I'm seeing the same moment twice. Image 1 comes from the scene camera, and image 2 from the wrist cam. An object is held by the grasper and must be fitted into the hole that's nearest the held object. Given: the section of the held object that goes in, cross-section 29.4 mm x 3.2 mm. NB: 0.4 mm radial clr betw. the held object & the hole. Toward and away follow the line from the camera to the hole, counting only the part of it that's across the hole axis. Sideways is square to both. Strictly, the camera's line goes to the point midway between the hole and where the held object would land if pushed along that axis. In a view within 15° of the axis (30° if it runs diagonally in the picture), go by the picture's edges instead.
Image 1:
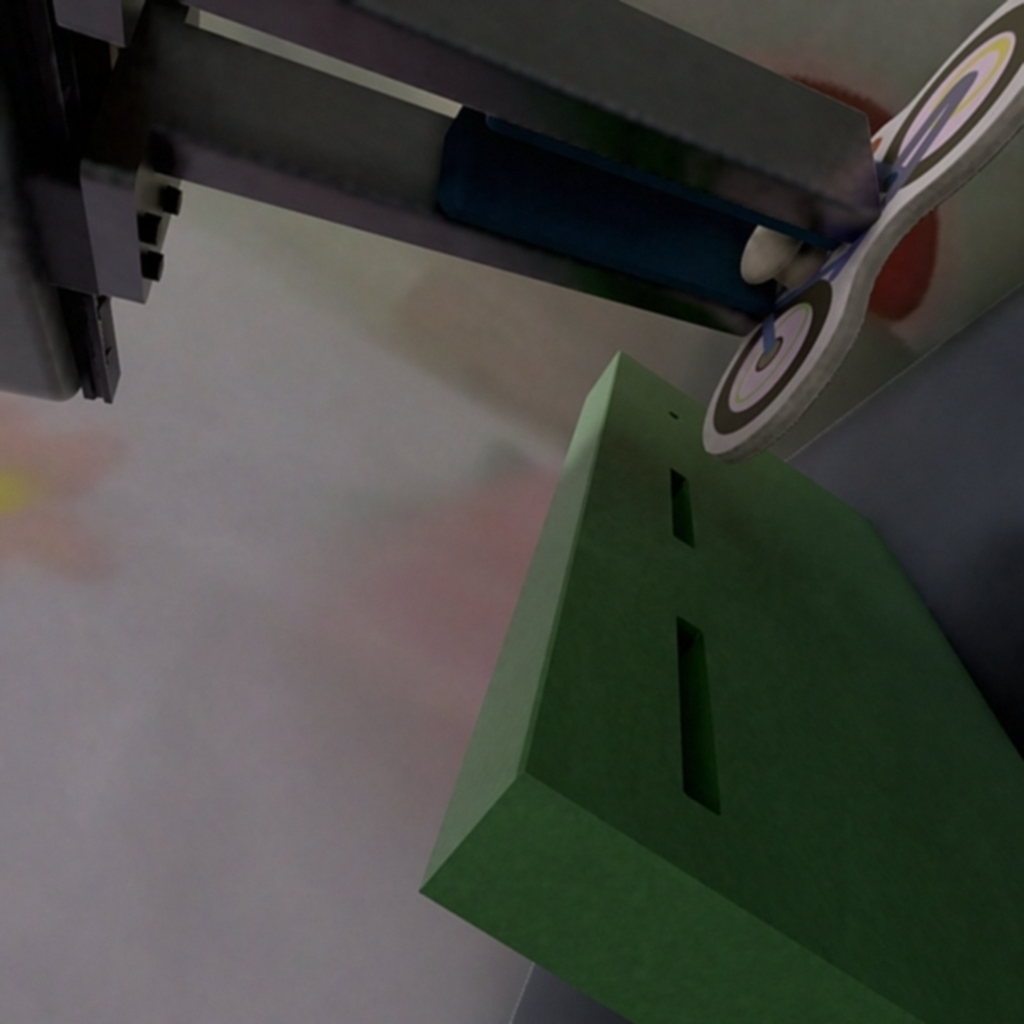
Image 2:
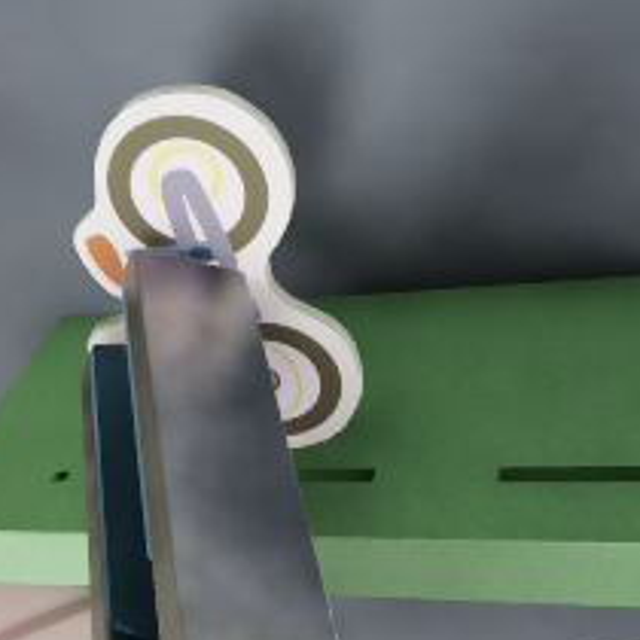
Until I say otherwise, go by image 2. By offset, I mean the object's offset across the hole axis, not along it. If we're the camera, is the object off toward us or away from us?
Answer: toward us
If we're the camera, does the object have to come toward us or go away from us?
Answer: away from us
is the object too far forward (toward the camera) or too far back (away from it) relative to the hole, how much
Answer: too far forward, 3.1 mm
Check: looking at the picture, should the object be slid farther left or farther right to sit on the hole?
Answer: Farther left
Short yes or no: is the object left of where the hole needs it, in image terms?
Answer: No
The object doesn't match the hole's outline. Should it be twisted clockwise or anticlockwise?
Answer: clockwise
